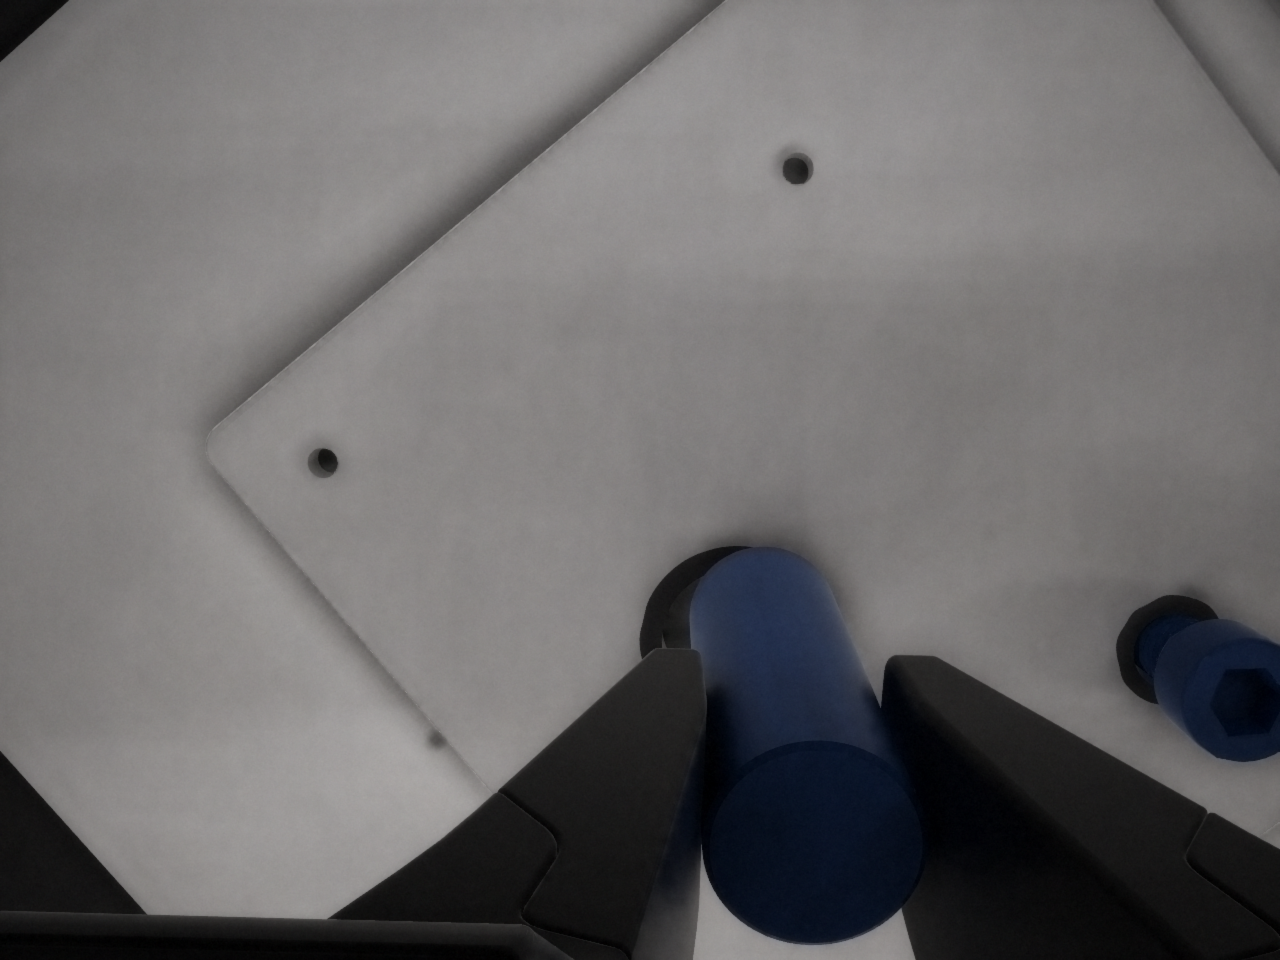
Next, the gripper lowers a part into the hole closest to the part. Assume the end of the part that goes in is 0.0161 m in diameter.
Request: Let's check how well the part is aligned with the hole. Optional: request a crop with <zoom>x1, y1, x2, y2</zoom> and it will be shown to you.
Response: <zoom>450, 430, 980, 960</zoom>
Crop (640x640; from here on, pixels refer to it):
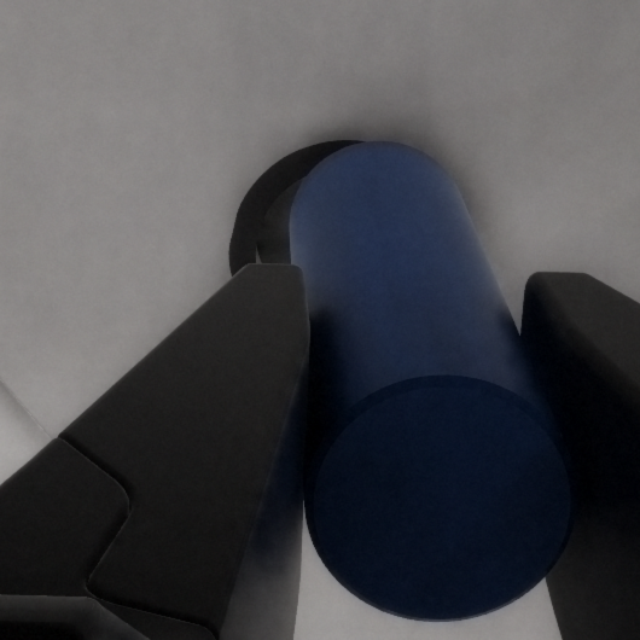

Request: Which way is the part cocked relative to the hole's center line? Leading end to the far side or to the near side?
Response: near side

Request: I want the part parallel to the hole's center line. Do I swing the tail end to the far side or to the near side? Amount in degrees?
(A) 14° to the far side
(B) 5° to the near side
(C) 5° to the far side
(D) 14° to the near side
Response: B

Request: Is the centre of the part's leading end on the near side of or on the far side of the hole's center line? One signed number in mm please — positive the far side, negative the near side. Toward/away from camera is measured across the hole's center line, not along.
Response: -3.1
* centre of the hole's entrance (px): (344, 254)
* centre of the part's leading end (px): (377, 223)
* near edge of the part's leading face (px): (355, 141)
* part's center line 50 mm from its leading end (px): (448, 501)
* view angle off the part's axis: 19°
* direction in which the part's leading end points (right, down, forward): [0.01, -0.22, 0.98]
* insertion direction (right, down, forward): [0.02, -0.14, 0.99]
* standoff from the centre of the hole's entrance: 3.9 mm
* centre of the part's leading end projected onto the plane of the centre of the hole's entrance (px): (373, 213)
